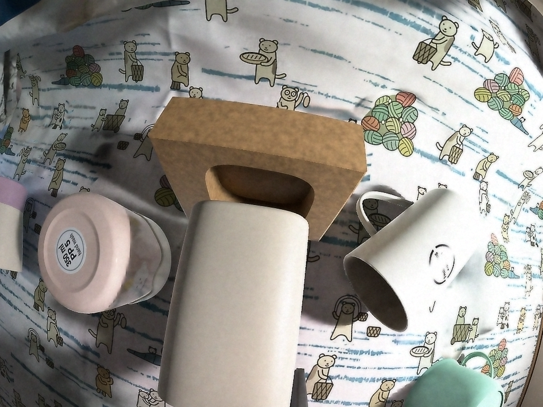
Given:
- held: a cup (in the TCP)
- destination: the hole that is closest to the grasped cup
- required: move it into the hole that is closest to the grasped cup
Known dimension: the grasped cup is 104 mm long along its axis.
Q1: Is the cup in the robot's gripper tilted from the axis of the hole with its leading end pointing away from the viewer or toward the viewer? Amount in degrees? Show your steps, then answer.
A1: If it were straight, the cup would be seen about 66° from end-on
It's seen about 74° from end-on
Its back end leans 74 - 66 = 8° away from the viewer, so its leading end points toward the viewer
So: 8° toward

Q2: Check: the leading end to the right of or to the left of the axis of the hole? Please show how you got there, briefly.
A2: Leading end at [250, 222], hole at [258, 200]
Gap along the axis ≈ 17.9 mm
Pushed straight in, it lands at [256, 197]
Its miss has a component of 2.5 px to the left
Scale that way ≈ 1.56 px/mm
Offset = 2.5 / 1.56 = 1.6 mm
So: left

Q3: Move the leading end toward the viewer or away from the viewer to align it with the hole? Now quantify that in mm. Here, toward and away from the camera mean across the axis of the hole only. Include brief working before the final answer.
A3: Leading end at [250, 222], hole at [258, 200]
Gap along the axis ≈ 17.9 mm
Pushed straight in, it lands at [256, 197]
Its miss has a component of 2.7 px toward the viewer
Scale that way ≈ 0.76 px/mm
Offset = 2.7 / 0.76 = 3.6 mm
So: 3.6 mm away

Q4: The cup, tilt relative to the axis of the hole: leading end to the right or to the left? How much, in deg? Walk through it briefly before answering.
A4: Leading end at [250, 222]
50 mm back along its center line: [237, 305]
If it were straight, that would be at [233, 305]
The difference has a component of 4.3 px to the right
At about 1.82 px/mm, that's 4.3 / 1.82 = 2.4 mm
Its back end leans asin(2.4 / 50) = 3° that way, so its leading end points to the left
So: 3° left
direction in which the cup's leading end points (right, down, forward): [0.13, -0.92, 0.37]
